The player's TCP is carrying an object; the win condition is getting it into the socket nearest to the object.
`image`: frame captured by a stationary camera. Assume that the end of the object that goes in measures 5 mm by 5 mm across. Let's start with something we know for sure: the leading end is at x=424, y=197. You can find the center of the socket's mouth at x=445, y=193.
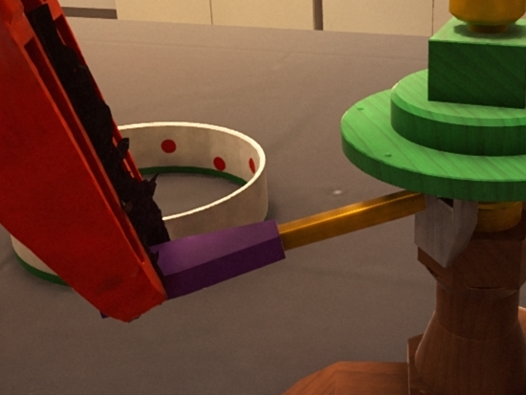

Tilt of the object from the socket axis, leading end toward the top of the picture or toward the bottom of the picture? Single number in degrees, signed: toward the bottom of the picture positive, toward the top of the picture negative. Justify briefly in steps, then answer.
Leading end at x=424, y=197
50 mm back along its center line: x=210, y=258
If it were straight, that would be at x=213, y=251
The difference has a component of 5.3 px toward the bottom of the picture
At about 4.76 px/mm, that's 5.3 / 4.76 = 1.1 mm
Its rear end leans asin(1.1 / 50) = 1° that way, so its leading end points toward the top of the picture
=> -1
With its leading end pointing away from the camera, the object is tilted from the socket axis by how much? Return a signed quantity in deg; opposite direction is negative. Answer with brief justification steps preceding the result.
If it were straight, the object would be seen about 61° from end-on
It's seen about 79° from end-on
Its rear end leans 79 - 61 = 18° further from the camera, so its leading end points nearer to the camera
=> -18
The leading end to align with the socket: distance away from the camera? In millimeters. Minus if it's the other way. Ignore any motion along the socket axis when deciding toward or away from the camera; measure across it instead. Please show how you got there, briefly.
Leading end at x=424, y=197, socket at x=445, y=193
Gap along the axis ≈ 5.4 mm
Pushed straight in, it lands at x=444, y=192
Its miss has a component of 0.8 px further from the camera
Scale that way ≈ 2.19 px/mm
Offset = 0.8 / 2.19 = 0.4 mm
=> -0.4
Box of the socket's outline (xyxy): [437, 177, 452, 209]
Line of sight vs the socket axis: 59°
